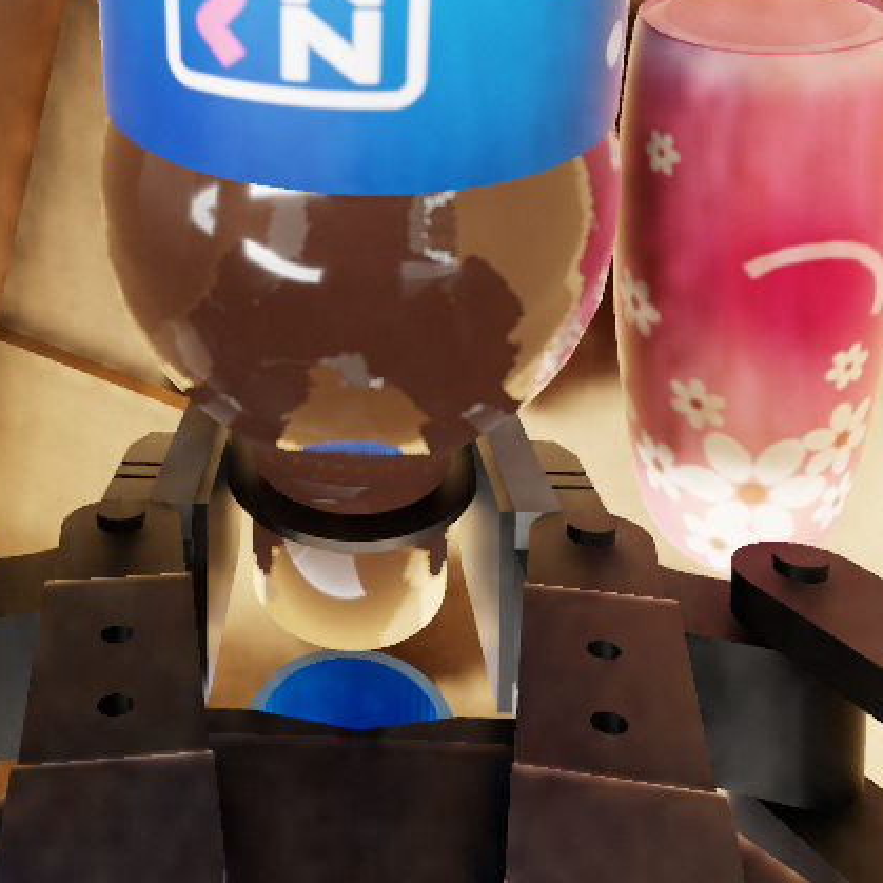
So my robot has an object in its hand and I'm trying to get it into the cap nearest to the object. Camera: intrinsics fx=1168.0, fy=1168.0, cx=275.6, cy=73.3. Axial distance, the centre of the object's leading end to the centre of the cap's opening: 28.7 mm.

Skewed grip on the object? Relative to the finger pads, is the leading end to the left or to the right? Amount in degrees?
1 degree left
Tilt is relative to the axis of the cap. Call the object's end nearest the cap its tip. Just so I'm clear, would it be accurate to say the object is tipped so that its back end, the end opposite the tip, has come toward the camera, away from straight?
Yes
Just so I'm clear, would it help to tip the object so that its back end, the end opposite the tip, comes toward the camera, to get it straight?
No
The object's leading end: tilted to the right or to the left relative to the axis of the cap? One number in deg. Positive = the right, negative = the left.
-1
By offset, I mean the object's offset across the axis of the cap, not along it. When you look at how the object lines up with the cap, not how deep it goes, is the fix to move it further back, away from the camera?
Yes
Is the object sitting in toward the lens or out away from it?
in
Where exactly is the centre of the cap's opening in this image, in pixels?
(350,729)
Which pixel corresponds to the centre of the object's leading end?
(348,573)
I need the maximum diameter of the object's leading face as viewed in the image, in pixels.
192
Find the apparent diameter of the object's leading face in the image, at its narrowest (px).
142
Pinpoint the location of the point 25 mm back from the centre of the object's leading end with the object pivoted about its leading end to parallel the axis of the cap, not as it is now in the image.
(348,408)
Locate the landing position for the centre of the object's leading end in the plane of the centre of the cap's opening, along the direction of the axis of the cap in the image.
(348,743)
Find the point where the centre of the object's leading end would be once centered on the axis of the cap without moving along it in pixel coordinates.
(350,560)
